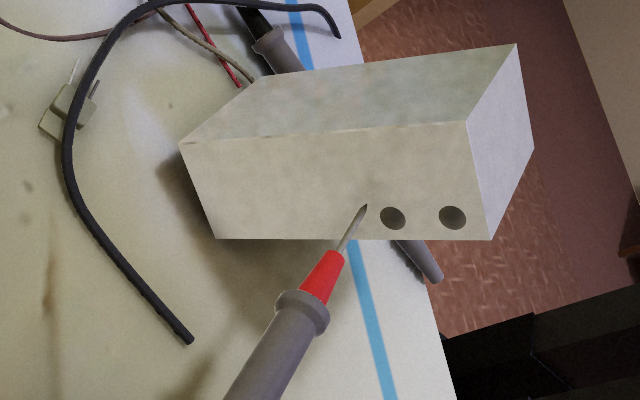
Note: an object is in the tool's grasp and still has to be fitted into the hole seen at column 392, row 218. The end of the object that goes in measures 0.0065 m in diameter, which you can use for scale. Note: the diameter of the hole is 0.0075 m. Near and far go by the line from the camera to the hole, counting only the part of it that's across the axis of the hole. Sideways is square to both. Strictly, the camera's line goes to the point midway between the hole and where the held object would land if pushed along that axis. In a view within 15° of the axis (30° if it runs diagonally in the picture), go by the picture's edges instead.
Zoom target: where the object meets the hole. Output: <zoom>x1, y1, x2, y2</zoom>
<zoom>300, 130, 430, 260</zoom>
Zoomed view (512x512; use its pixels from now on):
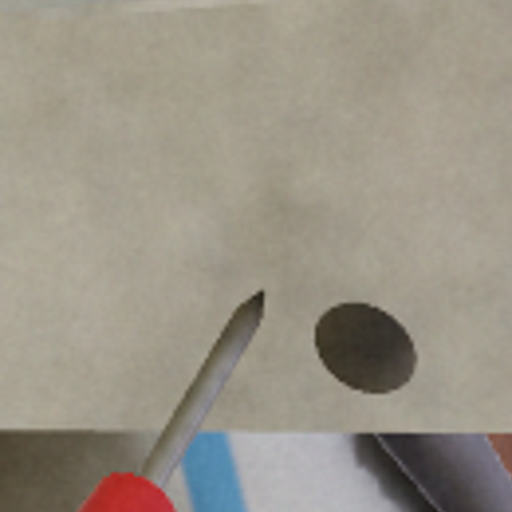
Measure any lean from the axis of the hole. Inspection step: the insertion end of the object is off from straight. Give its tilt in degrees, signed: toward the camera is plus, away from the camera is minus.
7°
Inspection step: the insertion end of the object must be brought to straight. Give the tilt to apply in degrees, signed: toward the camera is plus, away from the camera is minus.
-7°
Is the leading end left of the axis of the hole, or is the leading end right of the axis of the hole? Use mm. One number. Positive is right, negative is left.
-8.1
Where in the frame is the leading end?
(265, 287)
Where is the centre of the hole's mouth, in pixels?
(365, 348)
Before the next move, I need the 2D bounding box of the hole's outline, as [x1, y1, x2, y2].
[314, 302, 416, 393]
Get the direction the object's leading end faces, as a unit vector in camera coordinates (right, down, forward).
[0.42, -0.63, 0.66]
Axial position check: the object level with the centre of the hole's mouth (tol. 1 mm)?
yes
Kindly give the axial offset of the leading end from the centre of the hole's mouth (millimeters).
0.1
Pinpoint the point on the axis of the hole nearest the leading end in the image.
(364, 349)
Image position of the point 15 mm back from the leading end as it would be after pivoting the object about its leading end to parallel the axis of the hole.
(177, 405)
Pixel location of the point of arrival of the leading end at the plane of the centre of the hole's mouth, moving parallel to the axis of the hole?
(265, 286)
